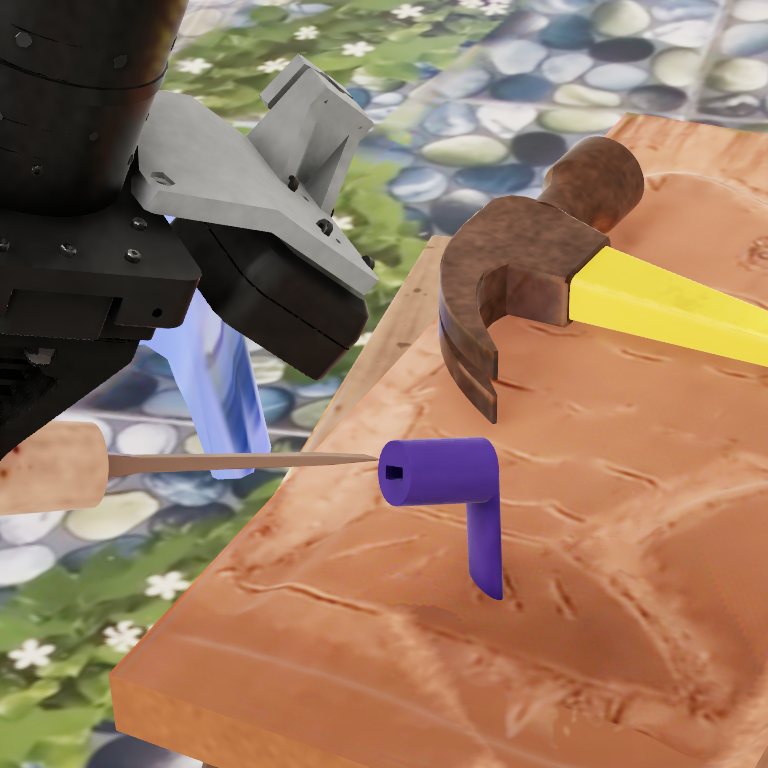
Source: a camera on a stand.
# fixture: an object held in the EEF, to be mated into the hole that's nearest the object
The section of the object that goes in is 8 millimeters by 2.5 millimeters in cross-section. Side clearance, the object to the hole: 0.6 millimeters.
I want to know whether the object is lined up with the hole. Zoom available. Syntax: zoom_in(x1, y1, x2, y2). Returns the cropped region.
zoom_in(260, 360, 440, 540)
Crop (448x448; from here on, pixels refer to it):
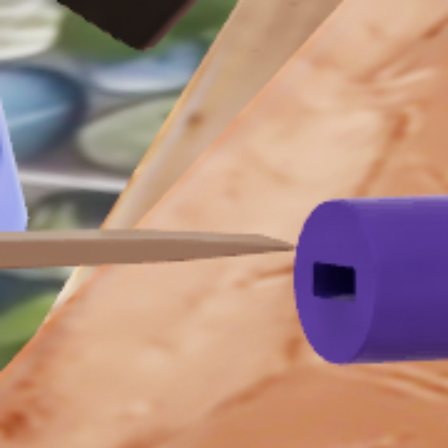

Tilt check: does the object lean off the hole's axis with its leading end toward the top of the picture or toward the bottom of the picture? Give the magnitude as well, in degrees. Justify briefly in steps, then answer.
Leading end at [277, 242]
30 mm back along its center line: [30, 249]
If it were straight, that would be at [30, 251]
The difference has a component of 2.7 px toward the top of the picture
At about 9.47 px/mm, that's 2.7 / 9.47 = 0.3 mm
Its back end leans asin(0.3 / 30) = 1° that way, so its leading end points toward the bottom of the picture
Answer: down, 1°

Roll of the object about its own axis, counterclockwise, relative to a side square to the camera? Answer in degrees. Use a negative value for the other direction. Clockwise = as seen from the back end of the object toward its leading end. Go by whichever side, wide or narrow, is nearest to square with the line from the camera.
-9

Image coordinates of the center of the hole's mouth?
[333, 282]

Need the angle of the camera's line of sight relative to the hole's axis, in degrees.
60°

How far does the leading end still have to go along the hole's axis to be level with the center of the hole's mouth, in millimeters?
7.1 mm

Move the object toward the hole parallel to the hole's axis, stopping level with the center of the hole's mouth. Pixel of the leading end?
[334, 240]
